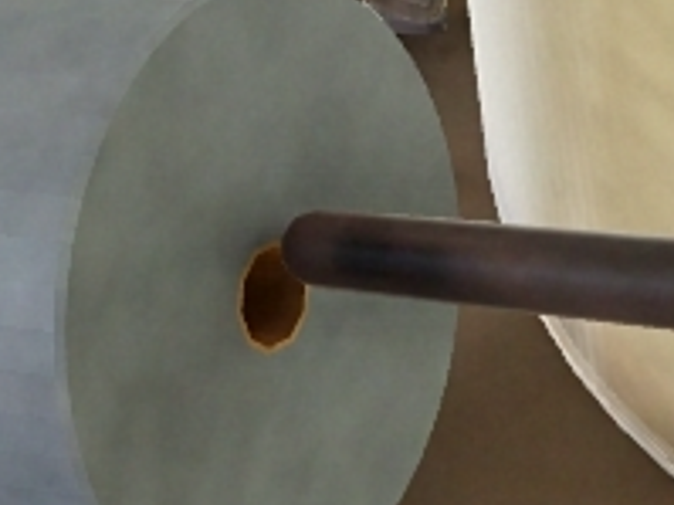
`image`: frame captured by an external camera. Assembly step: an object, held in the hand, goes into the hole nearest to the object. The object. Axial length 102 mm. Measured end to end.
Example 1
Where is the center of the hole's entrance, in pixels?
x=273, y=297
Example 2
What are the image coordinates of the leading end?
x=288, y=245
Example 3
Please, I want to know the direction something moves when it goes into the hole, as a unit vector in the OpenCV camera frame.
[-0.79, -0.08, 0.60]
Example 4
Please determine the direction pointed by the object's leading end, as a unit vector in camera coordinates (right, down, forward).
[-0.78, -0.07, 0.62]
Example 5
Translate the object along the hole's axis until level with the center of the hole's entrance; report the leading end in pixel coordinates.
x=275, y=244
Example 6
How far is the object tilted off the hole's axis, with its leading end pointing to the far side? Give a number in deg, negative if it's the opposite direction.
+1
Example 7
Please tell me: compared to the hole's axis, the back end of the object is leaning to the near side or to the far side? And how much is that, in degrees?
Near side, 1 degree
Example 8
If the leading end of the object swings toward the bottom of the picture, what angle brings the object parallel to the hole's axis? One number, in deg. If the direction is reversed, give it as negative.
-1
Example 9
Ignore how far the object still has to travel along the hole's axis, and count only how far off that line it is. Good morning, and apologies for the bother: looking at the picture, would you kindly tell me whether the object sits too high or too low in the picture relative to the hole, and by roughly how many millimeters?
Too high, by 3.3 mm
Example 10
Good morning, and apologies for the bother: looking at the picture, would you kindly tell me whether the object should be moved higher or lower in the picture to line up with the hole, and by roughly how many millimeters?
Lower, by 3.3 mm
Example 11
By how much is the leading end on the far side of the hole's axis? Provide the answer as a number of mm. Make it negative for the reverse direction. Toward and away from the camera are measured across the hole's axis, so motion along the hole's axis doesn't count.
-0.4
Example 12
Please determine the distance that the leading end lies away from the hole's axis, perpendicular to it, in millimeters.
3.3 mm
